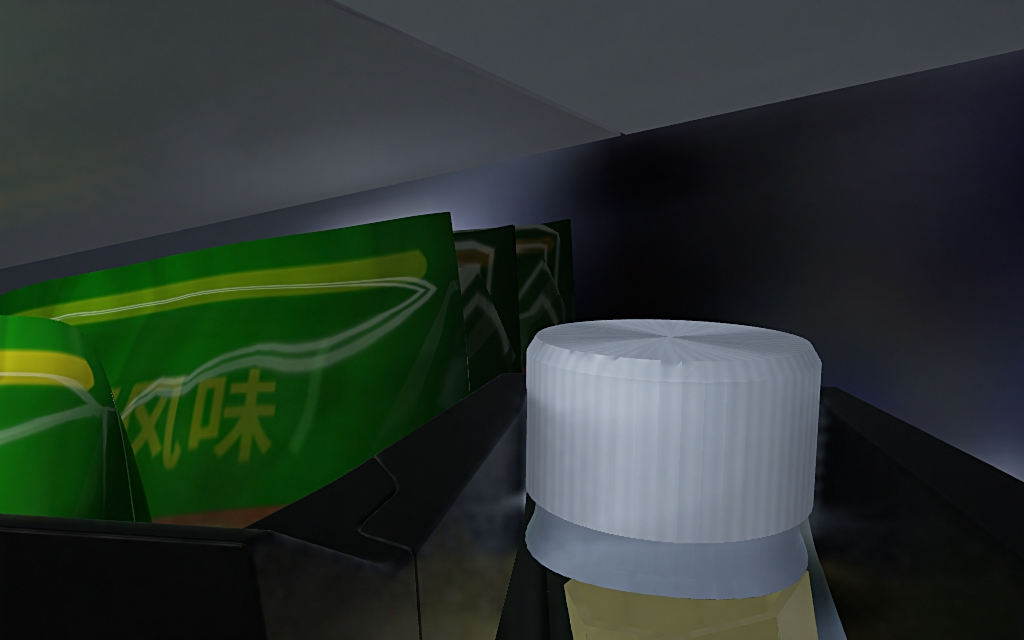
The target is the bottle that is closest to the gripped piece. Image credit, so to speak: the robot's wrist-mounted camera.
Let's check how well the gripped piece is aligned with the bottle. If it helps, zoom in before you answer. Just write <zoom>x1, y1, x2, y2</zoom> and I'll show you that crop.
<zoom>490, 210, 900, 620</zoom>
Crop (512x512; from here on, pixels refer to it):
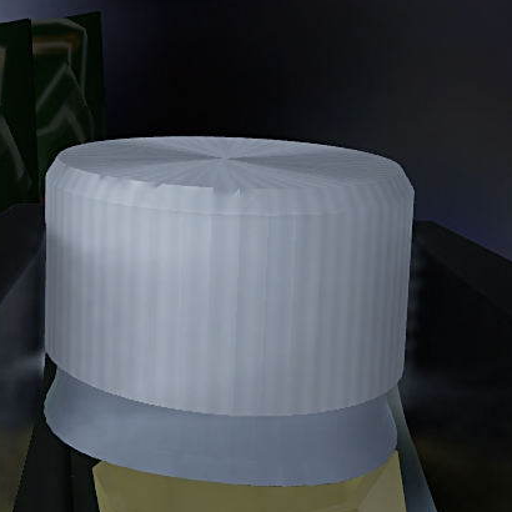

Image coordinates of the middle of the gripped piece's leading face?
[215, 402]

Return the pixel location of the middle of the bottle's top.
[238, 460]

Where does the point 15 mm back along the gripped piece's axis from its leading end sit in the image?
[220, 265]

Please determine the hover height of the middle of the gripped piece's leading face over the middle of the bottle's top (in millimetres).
5.4

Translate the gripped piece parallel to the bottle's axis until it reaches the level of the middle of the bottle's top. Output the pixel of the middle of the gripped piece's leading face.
[223, 451]

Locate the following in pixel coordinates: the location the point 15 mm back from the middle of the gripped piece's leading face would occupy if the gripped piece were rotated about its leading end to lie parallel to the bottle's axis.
[193, 266]

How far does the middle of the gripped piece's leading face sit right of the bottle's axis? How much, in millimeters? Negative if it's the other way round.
-1.3

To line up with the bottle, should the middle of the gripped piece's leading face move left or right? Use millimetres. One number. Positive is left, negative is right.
-1.3

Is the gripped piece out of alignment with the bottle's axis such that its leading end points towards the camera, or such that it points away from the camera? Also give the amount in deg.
1 deg away

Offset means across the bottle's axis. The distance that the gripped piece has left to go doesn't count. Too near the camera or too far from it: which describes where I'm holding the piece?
Too far from it.

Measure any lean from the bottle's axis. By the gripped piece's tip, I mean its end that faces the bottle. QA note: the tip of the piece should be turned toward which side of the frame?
Right

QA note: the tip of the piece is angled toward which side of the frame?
Left

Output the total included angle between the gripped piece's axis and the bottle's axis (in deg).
11
